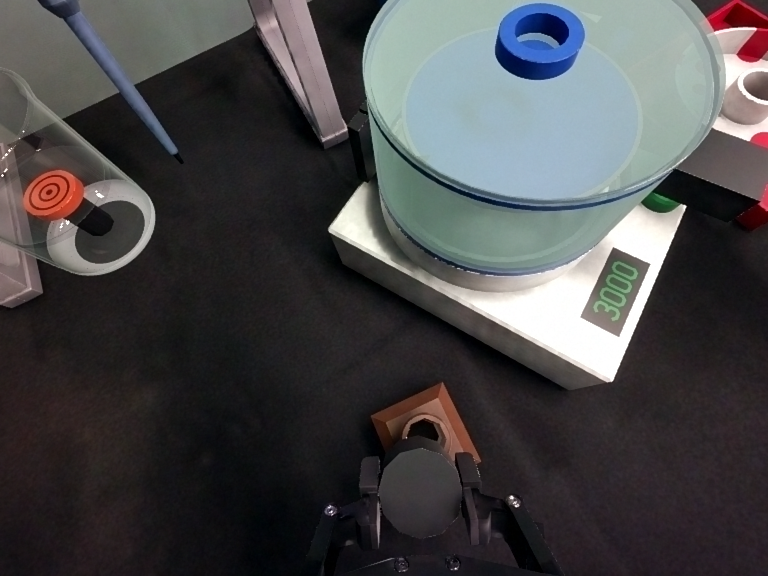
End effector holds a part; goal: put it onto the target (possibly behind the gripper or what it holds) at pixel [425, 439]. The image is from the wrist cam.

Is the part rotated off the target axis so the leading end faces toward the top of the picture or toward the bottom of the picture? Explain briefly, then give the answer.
Leading end at (417, 474)
20 mm back along its center line: (420, 490)
If it were straight, that would be at (418, 480)
The difference has a component of 10.2 px toward the bottom of the picture
At about 2.69 px/mm, that's 10.2 / 2.69 = 3.8 mm
Its back end leans asin(3.8 / 20) = 11° that way, so its leading end points toward the top of the picture
Answer: up
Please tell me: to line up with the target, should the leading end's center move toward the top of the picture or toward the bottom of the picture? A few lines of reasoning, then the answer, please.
Leading end at (417, 474), target at (425, 439)
Gap along the axis ≈ 5.8 mm
Pushed straight on, it lands at (417, 473)
Its miss has a component of 33.3 px toward the bottom of the picture
Scale that way ≈ 2.24 px/mm
Offset = 33.3 / 2.24 = 14.9 mm
Answer: up
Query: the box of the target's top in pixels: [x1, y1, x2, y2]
[401, 413, 450, 467]
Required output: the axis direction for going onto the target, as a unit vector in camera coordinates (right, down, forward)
[0.07, 0.34, 0.94]
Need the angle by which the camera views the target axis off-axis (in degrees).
3°
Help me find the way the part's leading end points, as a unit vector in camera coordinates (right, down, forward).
[0.04, 0.16, 0.99]
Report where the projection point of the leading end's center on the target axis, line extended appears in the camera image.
(426, 440)
